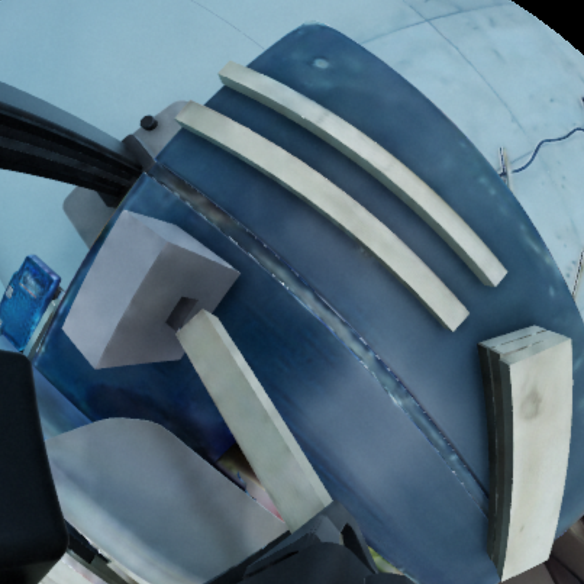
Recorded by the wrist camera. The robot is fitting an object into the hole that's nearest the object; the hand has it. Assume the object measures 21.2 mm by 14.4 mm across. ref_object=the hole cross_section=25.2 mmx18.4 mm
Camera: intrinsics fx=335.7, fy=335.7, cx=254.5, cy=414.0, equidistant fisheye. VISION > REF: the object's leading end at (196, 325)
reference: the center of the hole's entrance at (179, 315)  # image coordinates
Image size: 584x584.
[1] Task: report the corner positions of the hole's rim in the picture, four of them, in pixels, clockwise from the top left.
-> (181, 296), (198, 299), (176, 332), (159, 332)
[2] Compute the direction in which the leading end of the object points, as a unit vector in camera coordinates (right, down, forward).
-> [-0.49, -0.80, 0.35]
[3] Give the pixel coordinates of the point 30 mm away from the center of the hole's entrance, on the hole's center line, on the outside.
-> (213, 346)
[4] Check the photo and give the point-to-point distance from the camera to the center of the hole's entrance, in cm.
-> 20.2 cm
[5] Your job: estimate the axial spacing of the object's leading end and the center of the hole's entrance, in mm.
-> 15.2
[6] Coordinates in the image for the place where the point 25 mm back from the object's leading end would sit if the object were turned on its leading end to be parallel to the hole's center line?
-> (227, 353)
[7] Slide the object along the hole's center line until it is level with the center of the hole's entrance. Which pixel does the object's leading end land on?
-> (179, 309)
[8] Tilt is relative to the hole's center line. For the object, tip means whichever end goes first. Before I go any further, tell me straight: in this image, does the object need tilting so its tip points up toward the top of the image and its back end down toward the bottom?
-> No
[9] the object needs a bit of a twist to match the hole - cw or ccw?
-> ccw
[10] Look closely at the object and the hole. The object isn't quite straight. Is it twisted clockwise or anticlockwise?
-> clockwise
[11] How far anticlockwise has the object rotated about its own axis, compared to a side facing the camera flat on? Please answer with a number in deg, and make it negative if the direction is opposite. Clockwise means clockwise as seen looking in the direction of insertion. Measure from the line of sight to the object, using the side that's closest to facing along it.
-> 21
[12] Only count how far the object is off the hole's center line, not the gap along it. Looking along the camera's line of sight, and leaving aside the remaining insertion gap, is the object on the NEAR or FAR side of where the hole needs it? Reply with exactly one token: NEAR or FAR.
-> NEAR
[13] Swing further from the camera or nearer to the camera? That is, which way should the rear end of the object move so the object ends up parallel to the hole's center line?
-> further
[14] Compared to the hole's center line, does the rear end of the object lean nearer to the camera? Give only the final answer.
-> yes
